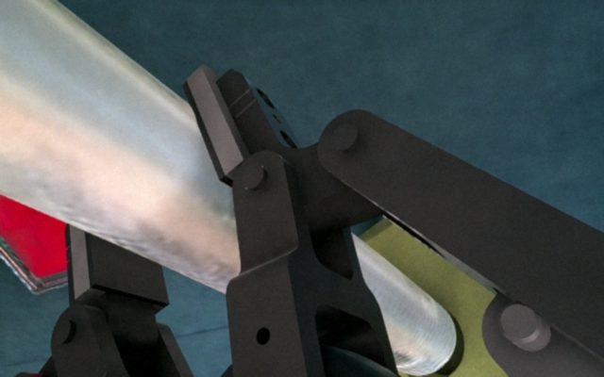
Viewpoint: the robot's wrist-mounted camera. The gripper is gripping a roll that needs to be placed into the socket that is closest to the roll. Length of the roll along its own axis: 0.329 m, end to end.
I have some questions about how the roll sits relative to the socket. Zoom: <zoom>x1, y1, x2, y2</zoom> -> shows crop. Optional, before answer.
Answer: <zoom>330, 217, 490, 377</zoom>
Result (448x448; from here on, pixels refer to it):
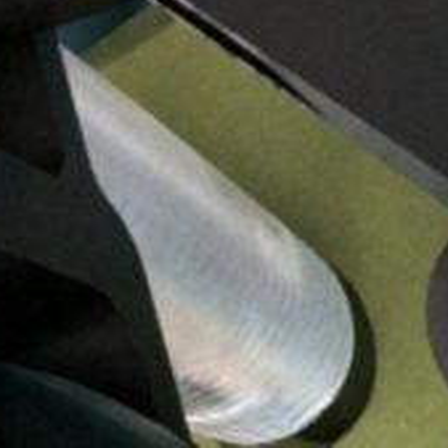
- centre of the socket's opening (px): (265, 347)
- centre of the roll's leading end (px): (253, 338)
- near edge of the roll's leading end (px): (355, 325)
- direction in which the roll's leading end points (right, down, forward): [0.57, 0.45, 0.69]
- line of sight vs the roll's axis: 26 degrees
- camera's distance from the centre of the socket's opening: 25.0 cm
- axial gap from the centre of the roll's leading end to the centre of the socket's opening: 5.8 mm
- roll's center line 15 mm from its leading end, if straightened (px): (216, 342)
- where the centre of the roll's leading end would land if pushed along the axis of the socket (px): (267, 336)

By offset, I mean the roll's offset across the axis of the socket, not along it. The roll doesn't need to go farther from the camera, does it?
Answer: Yes, it does.

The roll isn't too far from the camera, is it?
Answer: No, it isn't.

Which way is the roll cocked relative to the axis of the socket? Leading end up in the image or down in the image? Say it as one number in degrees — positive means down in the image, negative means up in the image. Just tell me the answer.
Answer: 16
